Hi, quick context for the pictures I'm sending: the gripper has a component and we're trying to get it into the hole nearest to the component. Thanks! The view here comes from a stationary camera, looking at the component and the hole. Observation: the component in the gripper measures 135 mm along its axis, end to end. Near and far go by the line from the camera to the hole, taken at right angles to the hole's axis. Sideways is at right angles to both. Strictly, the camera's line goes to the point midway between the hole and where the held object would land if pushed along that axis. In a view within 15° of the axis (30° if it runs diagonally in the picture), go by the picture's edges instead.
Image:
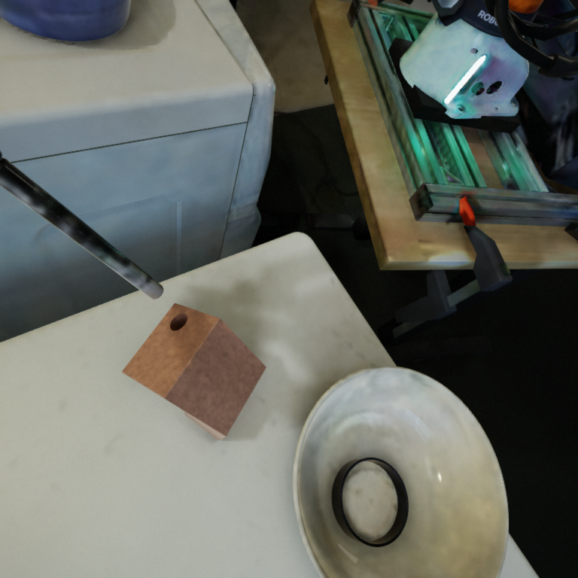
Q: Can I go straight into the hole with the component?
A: No. Tilt the component's back end 4° toward the top of the picture and 3° to the far side, pivoting on its leading end. Shift the component 3.7 mm toward the bottom of the picture and 5.7 mm to the near side. Then guide it straight in.

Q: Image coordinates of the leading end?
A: [158, 293]

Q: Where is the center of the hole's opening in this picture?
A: [178, 322]

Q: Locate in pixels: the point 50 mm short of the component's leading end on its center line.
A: [76, 230]

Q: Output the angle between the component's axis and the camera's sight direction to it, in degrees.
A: 55°

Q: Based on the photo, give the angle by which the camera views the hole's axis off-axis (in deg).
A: 52°

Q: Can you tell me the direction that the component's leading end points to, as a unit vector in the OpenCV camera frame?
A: [0.39, 0.53, 0.75]

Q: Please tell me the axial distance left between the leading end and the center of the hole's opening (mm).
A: 17.8 mm

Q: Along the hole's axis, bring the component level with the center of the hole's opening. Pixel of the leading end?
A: [178, 312]

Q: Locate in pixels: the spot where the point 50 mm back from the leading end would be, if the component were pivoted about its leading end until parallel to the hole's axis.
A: [81, 222]

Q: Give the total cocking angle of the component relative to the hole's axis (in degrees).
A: 5°
